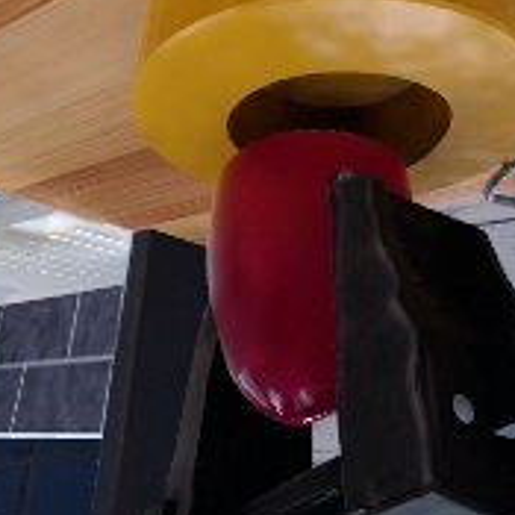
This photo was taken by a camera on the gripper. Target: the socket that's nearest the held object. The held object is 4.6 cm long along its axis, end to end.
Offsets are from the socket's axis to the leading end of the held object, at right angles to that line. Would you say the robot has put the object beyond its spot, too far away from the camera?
Yes
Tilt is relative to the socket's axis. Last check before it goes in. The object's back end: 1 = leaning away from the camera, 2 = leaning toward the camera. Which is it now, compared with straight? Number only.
2
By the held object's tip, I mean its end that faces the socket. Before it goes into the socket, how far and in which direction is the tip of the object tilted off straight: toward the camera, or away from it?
20° away from the camera
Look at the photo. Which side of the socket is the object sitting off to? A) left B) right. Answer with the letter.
A
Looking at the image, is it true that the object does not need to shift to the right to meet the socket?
No
